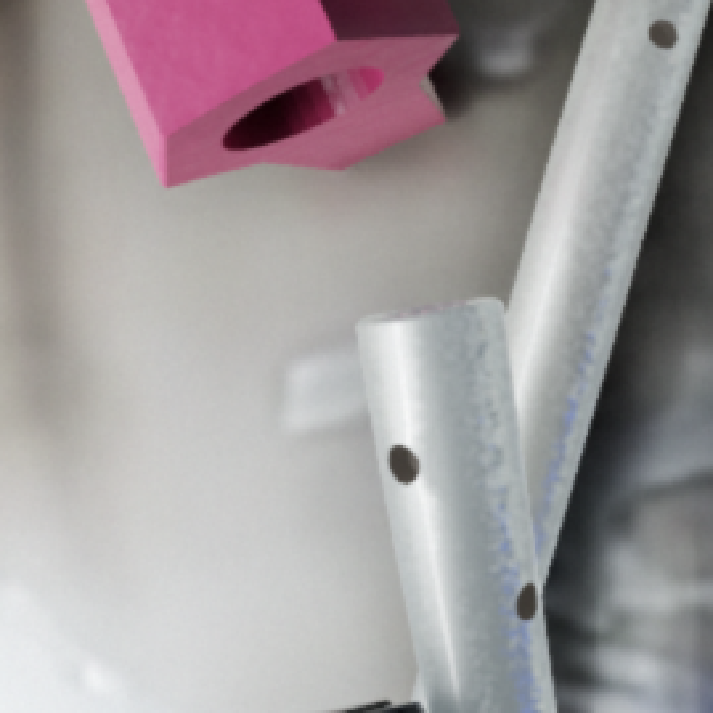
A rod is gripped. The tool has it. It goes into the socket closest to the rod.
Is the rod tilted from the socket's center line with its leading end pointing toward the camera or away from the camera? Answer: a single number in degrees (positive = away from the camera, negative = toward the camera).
-3.4
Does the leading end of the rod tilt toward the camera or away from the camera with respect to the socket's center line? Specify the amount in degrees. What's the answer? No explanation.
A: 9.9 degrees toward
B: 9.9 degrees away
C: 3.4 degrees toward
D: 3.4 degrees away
C
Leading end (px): (428, 307)
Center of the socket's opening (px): (303, 109)
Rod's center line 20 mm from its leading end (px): (466, 554)
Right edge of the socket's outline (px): (384, 74)
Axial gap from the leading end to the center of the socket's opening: 18.1 mm
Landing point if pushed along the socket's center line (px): (334, 96)
